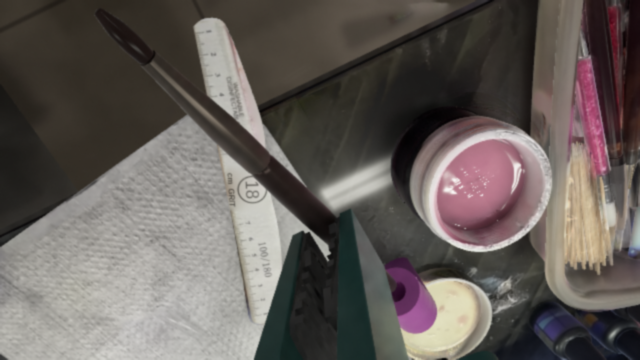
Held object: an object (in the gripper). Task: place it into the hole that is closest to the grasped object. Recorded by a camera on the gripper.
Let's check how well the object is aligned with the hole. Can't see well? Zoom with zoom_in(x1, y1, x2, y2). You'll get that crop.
zoom_in(350, 250, 450, 350)
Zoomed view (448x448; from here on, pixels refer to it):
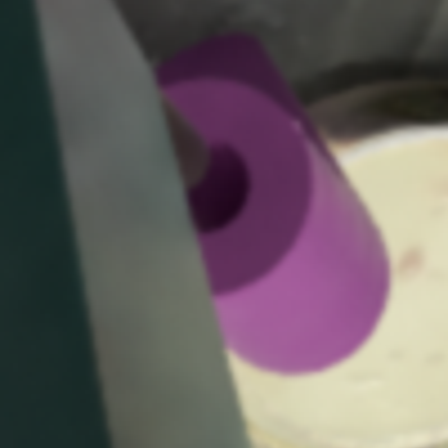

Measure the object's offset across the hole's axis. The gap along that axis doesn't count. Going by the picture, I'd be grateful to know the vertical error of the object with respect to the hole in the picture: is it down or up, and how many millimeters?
Down, 1.4 mm

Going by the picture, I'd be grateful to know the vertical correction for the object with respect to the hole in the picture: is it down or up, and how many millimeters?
Up, 1.4 mm

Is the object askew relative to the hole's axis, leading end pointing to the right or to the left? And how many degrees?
Can't tell exactly from this view: somewhere between 25 deg left and 11 deg right. A closer look or another angle would help.

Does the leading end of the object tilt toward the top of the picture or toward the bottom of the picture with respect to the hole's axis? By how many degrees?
Unclear from this view: somewhere between 16 deg up and 19 deg down. A closer look or another angle would help.

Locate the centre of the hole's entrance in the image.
(202, 184)

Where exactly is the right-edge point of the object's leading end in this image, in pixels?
(213, 159)

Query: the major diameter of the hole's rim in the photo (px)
97 px

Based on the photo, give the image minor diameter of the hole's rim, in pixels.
93 px

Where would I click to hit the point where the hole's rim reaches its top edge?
(197, 137)

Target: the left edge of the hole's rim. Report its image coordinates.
(155, 191)

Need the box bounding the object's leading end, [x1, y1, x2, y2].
[153, 133, 213, 195]

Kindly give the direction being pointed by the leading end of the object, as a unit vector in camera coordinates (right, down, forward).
[0.43, 0.48, 0.77]

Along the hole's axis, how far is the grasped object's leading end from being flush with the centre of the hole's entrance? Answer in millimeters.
11.1 mm

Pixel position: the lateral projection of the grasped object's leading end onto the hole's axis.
(169, 152)

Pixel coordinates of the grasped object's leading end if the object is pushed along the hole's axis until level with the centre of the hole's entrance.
(215, 196)
